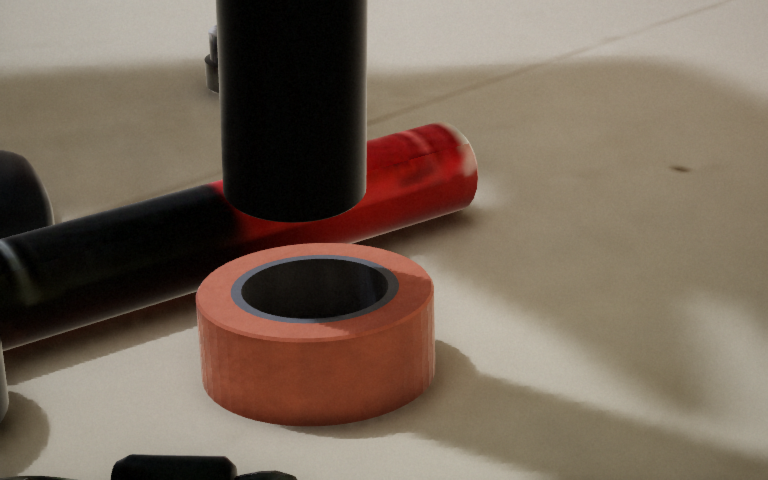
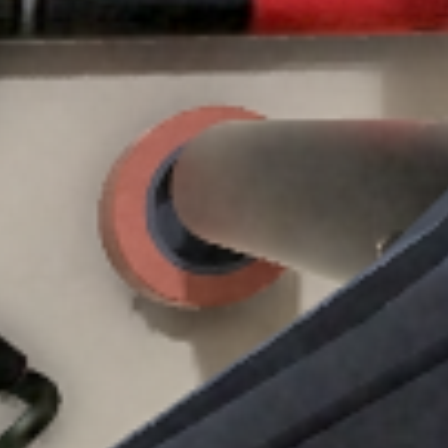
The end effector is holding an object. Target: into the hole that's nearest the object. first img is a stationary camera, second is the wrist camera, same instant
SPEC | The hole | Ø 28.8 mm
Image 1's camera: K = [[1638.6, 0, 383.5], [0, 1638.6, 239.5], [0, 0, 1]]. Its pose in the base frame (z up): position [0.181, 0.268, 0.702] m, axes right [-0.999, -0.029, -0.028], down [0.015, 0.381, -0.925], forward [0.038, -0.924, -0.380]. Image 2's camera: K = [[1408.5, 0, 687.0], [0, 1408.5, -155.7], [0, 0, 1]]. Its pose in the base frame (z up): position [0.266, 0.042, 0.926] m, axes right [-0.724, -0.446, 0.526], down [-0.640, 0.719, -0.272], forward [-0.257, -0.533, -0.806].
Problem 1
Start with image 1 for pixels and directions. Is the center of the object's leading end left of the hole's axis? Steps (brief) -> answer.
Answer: Leading end at [294, 190], hole at [314, 287]
Gap along the axis ≈ 19.5 mm
Pushed straight in, it lands at [299, 283]
Its miss has a component of 15.0 px left
Scale that way ≈ 5.08 px/mm
Offset = 15.0 / 5.08 = 3.0 mm
So: yes

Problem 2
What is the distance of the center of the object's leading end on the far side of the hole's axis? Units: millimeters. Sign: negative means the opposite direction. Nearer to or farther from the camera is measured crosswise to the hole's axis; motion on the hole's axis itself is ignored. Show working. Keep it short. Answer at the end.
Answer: Image 1: leading end at [294, 190], hole at [314, 287]
Image 2: leading end at [233, 181], hole at [216, 203]
Let g be the gap along the axis, d the offset away from image 1's camera, and s the offset to the right in image 1
s ≈ -3.0 mm
In image 1 it looks 18.9 mm out along the axis: 0.91 g + 0.4 d = 18.9
In image 2 it looks -3.9 mm across the axis (down is positive): -0.73 d + 0.68 s = -3.9
Solving: g = 19.6 mm, d = 2.5 mm
So: 2.5

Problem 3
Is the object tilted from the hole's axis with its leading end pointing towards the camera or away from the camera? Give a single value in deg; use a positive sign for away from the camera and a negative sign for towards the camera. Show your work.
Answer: Leading end at [294, 190]
30 mm back along its center line: [292, 45]
If it were straight, that would be at [286, 39]
The difference has a component of 4.7 px towards the camera
At about 1.44 px/mm, that's 4.7 / 1.44 = 3.3 mm
Its tail end leans asin(3.3 / 30) = 6° that way, so its leading end points away from the camera
So: 6

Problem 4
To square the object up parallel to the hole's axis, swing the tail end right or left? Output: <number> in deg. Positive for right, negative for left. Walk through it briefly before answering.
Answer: Leading end at [294, 190]
30 mm back along its center line: [292, 45]
If it were straight, that would be at [286, 39]
The difference has a component of 5.5 px right
At about 5.4 px/mm, that's 5.5 / 5.4 = 1.0 mm
Its tail end leans asin(1.0 / 30) = 2° that way, so its leading end points left
So: -2

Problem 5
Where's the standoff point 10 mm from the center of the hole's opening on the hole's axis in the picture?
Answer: [312, 240]

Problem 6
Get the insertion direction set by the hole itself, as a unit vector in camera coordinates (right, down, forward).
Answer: [0.03, 0.92, 0.38]

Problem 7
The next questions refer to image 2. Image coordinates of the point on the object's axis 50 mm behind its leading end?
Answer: [293, 190]

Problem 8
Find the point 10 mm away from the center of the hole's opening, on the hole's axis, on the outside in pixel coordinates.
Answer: [227, 201]

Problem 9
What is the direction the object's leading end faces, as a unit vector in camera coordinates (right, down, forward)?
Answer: [-0.51, 0.17, 0.85]

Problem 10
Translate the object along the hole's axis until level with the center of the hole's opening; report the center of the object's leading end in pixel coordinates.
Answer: [211, 188]
